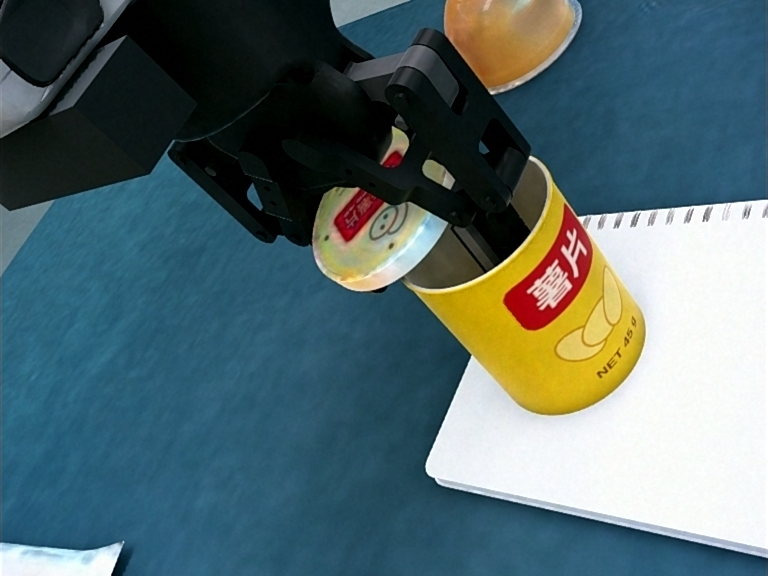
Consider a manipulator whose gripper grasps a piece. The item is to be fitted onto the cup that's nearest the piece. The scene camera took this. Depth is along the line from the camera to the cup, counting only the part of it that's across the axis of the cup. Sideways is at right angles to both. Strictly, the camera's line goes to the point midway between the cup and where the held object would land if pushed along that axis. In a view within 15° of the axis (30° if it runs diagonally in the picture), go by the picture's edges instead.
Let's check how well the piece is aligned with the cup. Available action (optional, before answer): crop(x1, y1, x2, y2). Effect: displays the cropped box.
crop(250, 0, 680, 430)
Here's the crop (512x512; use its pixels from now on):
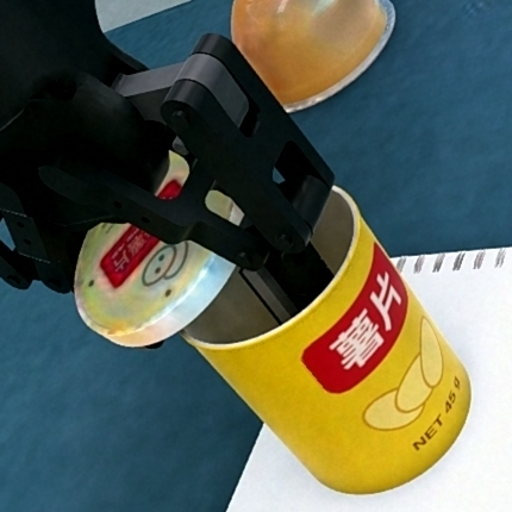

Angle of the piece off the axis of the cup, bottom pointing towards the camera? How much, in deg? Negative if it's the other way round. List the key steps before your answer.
Bottom at (168, 247)
10 mm back along its center line: (147, 232)
If it were straight, that would be at (151, 227)
The difference has a component of 1.1 px closer to the camera
At about 1.59 px/mm, that's 1.1 / 1.59 = 0.7 mm
Its upper end leans asin(0.7 / 10) = 4° that way, so its bottom points farther from the camera
=> -4

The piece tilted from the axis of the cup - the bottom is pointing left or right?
right

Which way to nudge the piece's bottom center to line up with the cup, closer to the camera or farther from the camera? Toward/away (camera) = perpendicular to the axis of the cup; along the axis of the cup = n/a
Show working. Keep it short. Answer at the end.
Bottom at (168, 247), cup at (260, 261)
Gap along the axis ≈ 10.7 mm
Pushed straight on, it lands at (186, 268)
Its miss has a component of 42.0 px farther from the camera
Scale that way ≈ 1.75 px/mm
Offset = 42.0 / 1.75 = 24.0 mm
=> closer
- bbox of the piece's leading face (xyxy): [93, 152, 253, 346]
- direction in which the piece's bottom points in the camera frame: [0.68, 0.42, 0.60]
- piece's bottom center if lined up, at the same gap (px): (242, 239)
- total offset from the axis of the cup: 30.9 mm
